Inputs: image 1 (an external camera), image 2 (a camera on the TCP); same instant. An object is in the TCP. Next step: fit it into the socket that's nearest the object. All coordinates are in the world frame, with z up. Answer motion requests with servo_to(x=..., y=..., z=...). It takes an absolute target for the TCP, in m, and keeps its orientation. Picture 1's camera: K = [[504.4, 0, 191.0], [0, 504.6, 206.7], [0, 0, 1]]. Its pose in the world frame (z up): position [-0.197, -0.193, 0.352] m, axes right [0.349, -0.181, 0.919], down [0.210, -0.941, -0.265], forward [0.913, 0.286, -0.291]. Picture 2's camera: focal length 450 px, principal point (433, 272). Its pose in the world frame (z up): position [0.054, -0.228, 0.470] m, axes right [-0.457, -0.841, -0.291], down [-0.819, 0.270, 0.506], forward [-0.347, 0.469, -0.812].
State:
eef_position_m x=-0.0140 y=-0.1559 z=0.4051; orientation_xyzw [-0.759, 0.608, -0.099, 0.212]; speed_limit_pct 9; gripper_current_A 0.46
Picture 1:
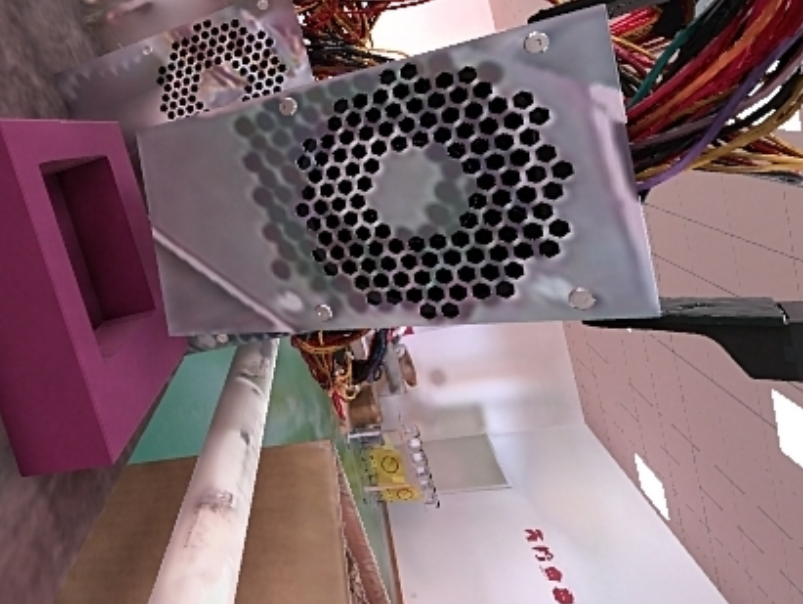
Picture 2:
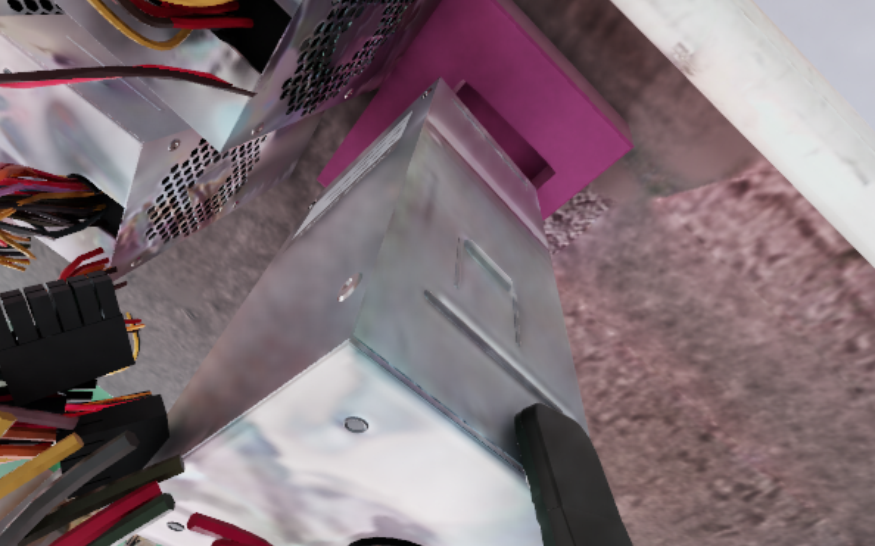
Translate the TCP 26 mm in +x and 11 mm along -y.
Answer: servo_to(x=0.0120, y=-0.1669, z=0.4051)
